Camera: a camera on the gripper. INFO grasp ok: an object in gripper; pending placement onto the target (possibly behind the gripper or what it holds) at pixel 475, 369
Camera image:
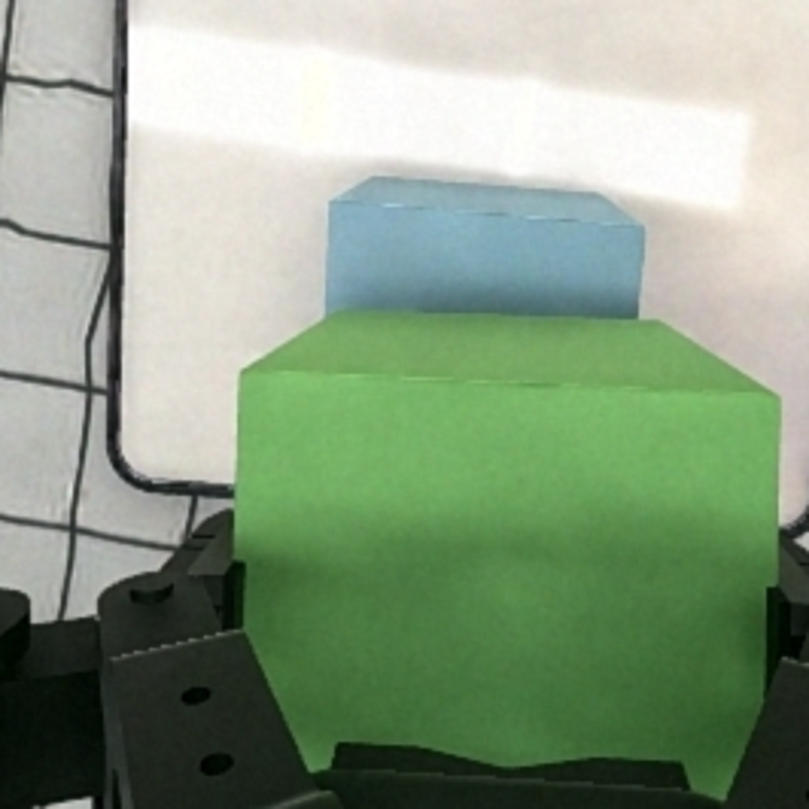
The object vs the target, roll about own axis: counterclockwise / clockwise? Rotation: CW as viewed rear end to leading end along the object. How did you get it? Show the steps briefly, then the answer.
Across its leading end, its midline runs from (332, 467) to (659, 481)
Matched to the target, that would run from (332, 458) to (659, 490)
So it's rolled about 3° counterclockwise
=> counterclockwise

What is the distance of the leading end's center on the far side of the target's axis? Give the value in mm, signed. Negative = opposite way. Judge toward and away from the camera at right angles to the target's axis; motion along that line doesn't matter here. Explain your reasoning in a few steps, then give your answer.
Leading end at (494, 474), target at (475, 369)
Gap along the axis ≈ 5.3 mm
Pushed straight on, it lands at (493, 463)
Its miss has a component of 94.8 px farther from the camera
Scale that way ≈ 4.31 px/mm
Offset = 94.8 / 4.31 = 22.0 mm
=> 22.0

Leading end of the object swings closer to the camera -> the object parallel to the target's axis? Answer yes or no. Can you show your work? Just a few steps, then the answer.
Leading end at (494, 474)
50 mm back along its center line: (496, 578)
If it were straight, that would be at (500, 617)
The difference has a component of 37.2 px closer to the camera
At about 6.03 px/mm, that's 37.2 / 6.03 = 6.2 mm
Its rear end leans asin(6.2 / 50) = 7° that way, so its leading end points farther from the camera
=> yes

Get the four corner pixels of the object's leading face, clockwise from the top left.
(336, 308), (663, 319), (655, 644), (327, 627)
